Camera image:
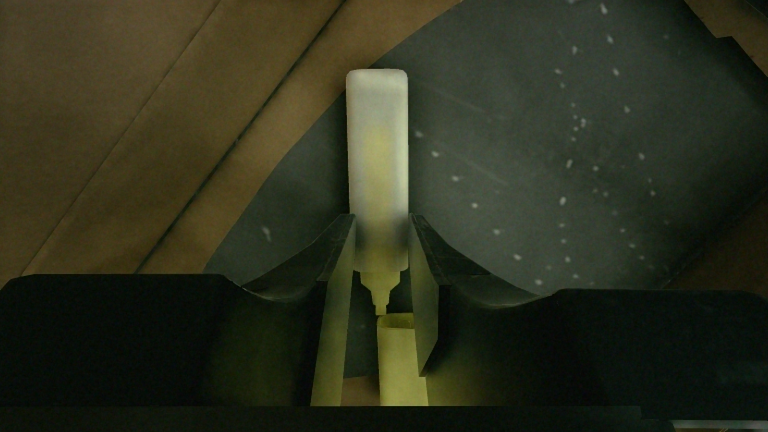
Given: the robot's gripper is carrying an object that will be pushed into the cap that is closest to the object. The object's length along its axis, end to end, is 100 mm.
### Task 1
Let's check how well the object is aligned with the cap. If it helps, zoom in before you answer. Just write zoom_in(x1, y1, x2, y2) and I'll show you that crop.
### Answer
zoom_in(290, 230, 440, 380)
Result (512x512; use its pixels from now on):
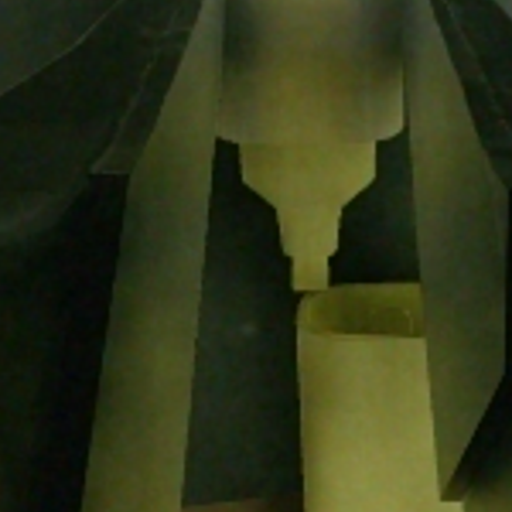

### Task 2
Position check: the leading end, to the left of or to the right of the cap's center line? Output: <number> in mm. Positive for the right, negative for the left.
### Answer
-10.1

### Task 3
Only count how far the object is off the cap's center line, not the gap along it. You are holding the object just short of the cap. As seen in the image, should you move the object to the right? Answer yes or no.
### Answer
Yes

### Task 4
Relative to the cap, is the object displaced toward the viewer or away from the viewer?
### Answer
Away from the viewer

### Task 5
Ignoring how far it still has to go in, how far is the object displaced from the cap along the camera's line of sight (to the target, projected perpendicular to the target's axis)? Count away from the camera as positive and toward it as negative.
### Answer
+1.8 mm

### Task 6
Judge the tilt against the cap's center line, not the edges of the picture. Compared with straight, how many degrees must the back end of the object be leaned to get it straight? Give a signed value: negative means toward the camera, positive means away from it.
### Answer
+4°

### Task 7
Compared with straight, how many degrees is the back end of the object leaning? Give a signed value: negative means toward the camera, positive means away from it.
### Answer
-4°

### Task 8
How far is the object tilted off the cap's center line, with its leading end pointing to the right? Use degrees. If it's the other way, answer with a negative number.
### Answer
-1

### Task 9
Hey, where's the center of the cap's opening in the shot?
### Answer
[390, 309]

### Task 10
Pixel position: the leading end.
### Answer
[310, 288]

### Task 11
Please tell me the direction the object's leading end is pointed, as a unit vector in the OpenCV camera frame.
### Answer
[0.01, 0.97, 0.25]

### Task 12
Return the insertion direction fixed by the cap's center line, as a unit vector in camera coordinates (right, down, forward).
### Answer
[0.03, 0.98, 0.18]

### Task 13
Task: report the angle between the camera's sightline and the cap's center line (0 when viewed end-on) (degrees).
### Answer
64°

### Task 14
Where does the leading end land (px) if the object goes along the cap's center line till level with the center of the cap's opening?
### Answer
[310, 304]
